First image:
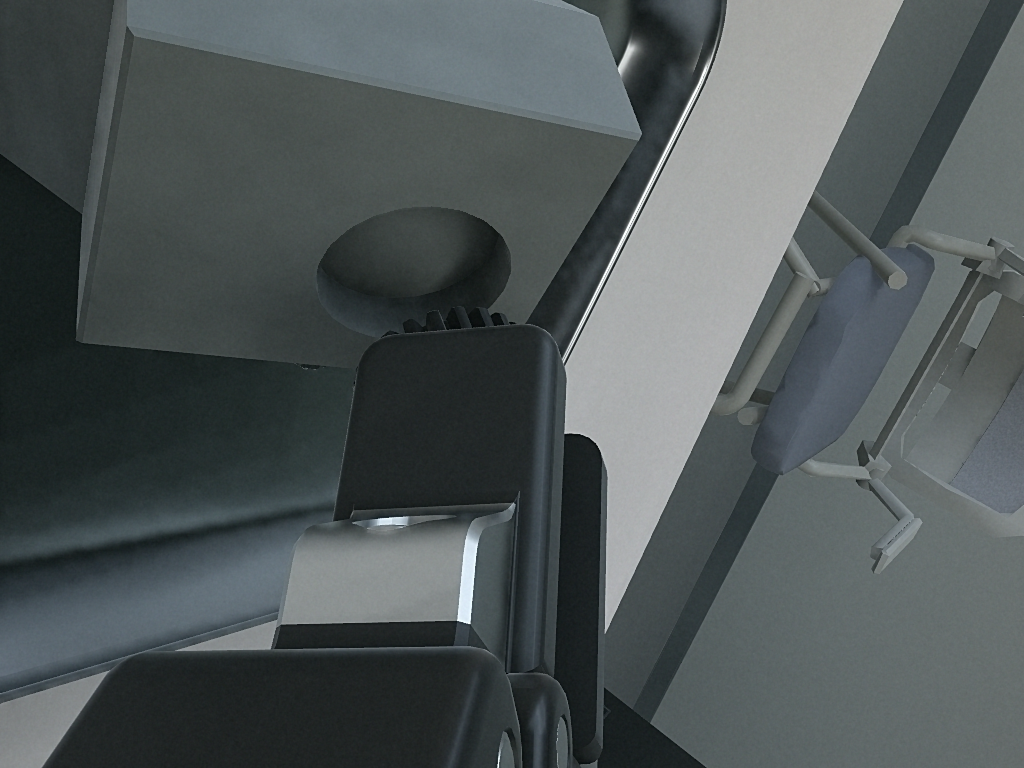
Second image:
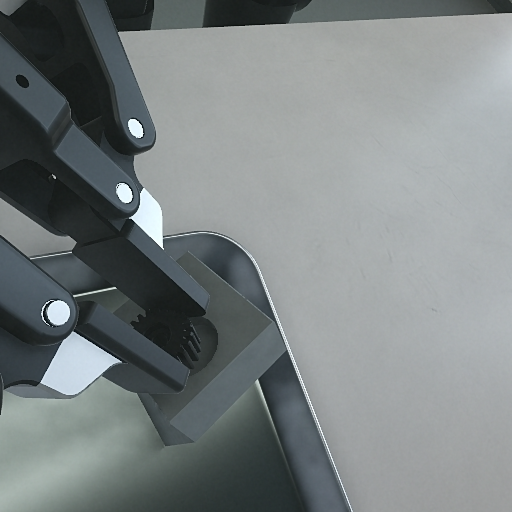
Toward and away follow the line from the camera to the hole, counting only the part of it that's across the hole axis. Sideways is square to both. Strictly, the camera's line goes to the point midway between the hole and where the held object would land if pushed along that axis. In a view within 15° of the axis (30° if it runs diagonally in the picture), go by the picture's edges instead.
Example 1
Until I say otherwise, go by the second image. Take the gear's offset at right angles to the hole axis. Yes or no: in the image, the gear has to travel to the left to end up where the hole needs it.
No
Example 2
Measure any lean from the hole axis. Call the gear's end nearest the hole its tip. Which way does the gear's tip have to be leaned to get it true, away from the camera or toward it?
Toward
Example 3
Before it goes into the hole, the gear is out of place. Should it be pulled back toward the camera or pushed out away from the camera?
Pushed out
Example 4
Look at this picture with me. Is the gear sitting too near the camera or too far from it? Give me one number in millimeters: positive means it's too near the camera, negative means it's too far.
+4 mm
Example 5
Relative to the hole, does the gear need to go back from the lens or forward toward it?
Back from the lens, 4 mm.
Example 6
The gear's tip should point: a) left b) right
b
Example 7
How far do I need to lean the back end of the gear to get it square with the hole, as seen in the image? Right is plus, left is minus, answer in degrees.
-5°
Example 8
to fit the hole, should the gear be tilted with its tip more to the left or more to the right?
right
